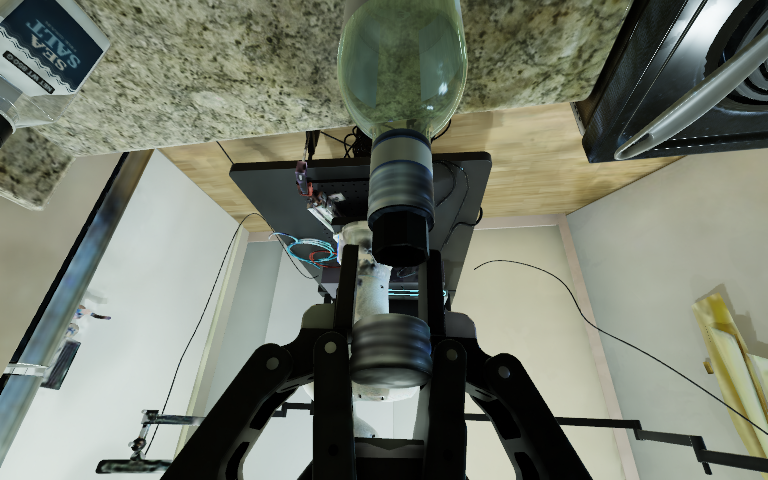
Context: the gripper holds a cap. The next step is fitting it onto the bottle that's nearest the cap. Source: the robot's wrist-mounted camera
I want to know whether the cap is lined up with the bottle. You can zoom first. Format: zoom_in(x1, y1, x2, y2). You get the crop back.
zoom_in(280, 210, 490, 420)
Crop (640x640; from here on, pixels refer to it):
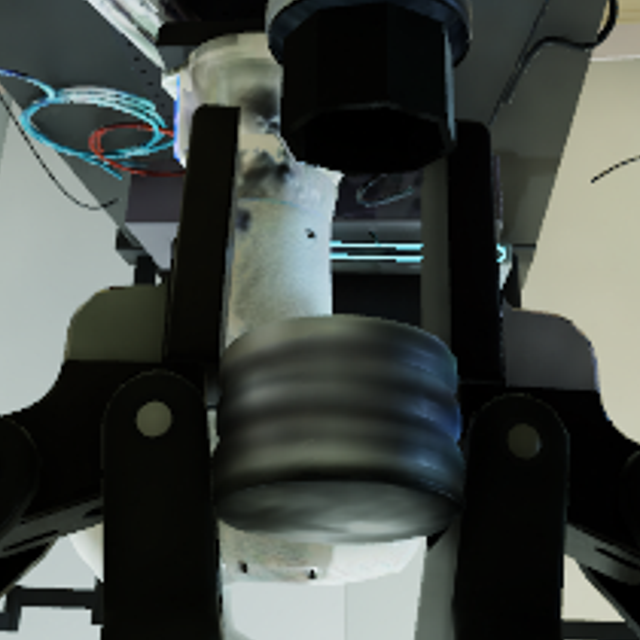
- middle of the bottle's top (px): [367, 141]
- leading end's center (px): [338, 362]
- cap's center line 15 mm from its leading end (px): [337, 487]
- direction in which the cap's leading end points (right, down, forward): [0.02, -0.80, 0.61]
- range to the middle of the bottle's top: 13.2 cm
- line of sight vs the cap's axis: 68 degrees
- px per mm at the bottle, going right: 7.4
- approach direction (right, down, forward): [0.03, -0.88, 0.47]
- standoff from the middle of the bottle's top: 0.029 m
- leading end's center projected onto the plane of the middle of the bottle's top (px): [341, 153]
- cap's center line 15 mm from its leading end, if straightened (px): [335, 491]
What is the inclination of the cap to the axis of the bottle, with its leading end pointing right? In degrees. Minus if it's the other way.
-1
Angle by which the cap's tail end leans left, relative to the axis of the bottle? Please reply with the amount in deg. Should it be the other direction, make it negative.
-1
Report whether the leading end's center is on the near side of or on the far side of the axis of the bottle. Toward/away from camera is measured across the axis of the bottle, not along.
far side
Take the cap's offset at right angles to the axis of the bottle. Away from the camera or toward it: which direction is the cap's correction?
Toward the camera.
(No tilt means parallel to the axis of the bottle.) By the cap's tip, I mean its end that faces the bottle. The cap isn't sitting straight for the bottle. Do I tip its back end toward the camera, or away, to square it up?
Away
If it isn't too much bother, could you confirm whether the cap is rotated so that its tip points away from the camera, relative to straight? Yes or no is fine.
Yes
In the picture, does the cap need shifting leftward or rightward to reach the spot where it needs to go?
It needs shifting rightward.
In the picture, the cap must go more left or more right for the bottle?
More right
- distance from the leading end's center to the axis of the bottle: 0.005 m
